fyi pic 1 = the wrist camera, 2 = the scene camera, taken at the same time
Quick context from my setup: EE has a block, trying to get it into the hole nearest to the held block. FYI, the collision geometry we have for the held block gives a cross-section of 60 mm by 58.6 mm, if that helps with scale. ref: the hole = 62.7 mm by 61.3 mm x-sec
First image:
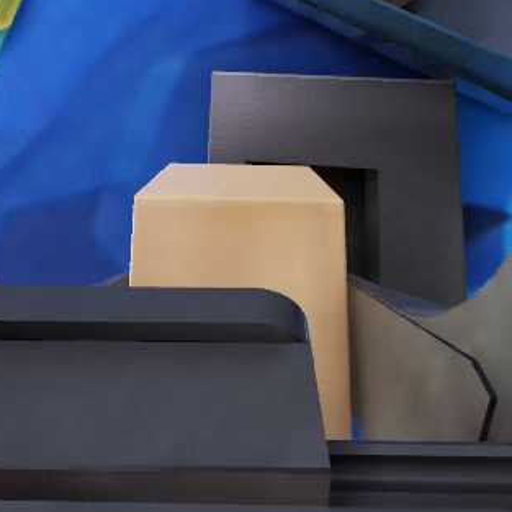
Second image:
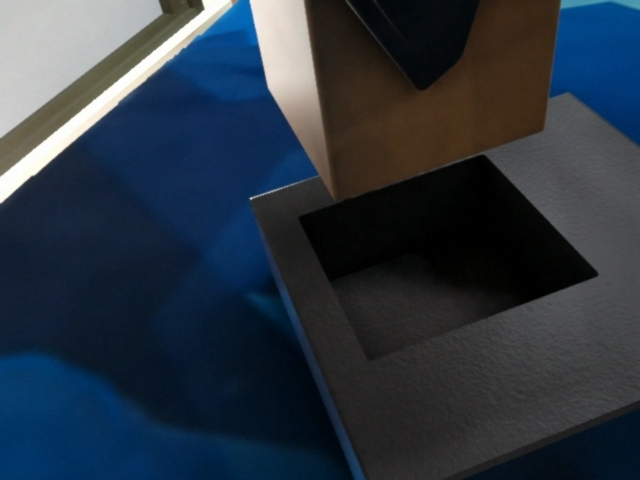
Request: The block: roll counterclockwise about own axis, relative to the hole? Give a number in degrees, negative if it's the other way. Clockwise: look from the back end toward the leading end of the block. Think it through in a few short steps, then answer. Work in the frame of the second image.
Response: Across its leading end, its midline runs from x=298, y=140 to x=489, y=78
Matched to the hole, that would run from x=297, y=139 to x=491, y=79
So it's rolled about 2° counterclockwise
Answer: 2
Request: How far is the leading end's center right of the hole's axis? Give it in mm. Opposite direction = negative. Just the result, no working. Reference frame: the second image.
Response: -6.7
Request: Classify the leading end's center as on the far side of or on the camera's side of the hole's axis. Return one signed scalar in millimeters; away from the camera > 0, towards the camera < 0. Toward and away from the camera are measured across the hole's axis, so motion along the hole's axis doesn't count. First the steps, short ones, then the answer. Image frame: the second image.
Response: The second image: leading end at x=396, y=108, hole at x=434, y=243
The first image: leading end at x=238, y=242, hole at x=309, y=237
Let g be the gap along the axis, d the offset away from the second image's camera, and s the offset to the right in the second image
s ≈ -6.7 mm
In the second image it looks 39.3 mm out along the axis: 0.74 g + 0.67 d + 0.02 s = 39.3
In the first image it looks -28.2 mm across the axis (right is positive): -0.83 d + 0.56 s = -28.2
Solving: g = 26.6 mm, d = 29.5 mm
Answer: 29.5
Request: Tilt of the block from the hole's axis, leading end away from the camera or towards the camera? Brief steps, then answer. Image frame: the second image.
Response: If it were straight, the block would be seen about 59° from end-on
It's seen about 55° from end-on
Its back end leans 59 - 55 = 4° towards the camera, so its leading end points away from the camera
Answer: Away
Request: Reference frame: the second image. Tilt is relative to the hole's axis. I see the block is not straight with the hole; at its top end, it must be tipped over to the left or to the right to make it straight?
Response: It must be tipped to the left.
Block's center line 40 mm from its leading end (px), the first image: x=237, y=285
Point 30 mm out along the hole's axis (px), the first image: x=315, y=263
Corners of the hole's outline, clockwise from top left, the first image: x=244, y=160, x=378, y=169, x=381, y=322, x=239, y=307
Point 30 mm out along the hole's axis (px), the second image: x=426, y=155
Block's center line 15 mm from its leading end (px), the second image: x=393, y=63
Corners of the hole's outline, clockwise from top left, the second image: x=297, y=216, x=483, y=153, x=600, y=275, x=368, y=361
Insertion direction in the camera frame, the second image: [0.17, 0.74, 0.65]
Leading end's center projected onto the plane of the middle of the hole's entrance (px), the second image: x=404, y=181
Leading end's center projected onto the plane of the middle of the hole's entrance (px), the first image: x=243, y=222
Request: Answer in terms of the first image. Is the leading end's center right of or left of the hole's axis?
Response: Left
